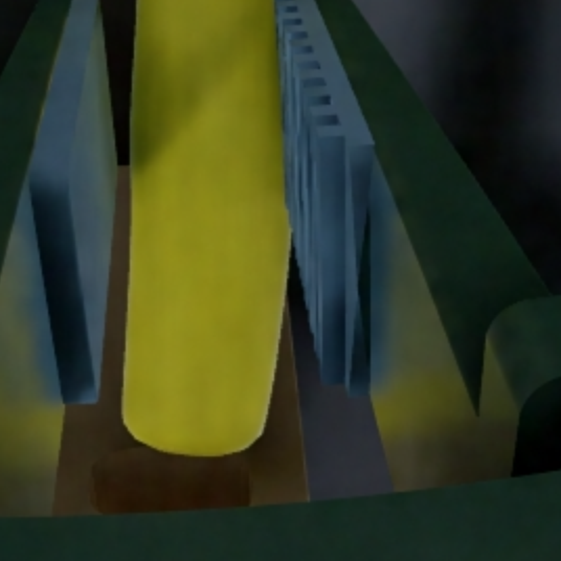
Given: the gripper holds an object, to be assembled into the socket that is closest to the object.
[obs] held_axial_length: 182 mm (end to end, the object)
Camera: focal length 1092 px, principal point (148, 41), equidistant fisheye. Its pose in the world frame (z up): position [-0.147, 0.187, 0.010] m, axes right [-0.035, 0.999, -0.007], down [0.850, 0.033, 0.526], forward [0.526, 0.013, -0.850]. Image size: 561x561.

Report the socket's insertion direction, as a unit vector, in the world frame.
[1.00, 0.08, 0.00]
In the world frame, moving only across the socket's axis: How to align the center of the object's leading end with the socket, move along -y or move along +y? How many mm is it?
-y, 4.3 mm
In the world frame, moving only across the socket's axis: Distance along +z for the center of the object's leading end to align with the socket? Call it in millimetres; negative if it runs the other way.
0.5
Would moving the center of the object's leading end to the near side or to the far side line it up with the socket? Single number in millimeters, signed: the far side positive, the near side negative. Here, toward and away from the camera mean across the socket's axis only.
-0.4
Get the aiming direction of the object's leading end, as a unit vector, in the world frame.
[0.98, 0.05, 0.20]
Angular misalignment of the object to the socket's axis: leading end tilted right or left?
left
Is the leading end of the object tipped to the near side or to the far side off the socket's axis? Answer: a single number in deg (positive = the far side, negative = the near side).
-12
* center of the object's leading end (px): (199, 446)
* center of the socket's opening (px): (169, 485)
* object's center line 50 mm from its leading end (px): (202, 115)
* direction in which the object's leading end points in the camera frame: [0.01, 0.94, 0.34]
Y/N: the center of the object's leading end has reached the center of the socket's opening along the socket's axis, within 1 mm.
no
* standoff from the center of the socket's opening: 8.5 mm
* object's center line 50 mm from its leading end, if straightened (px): (192, 163)
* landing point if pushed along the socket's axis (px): (200, 481)
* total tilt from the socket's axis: 12 deg
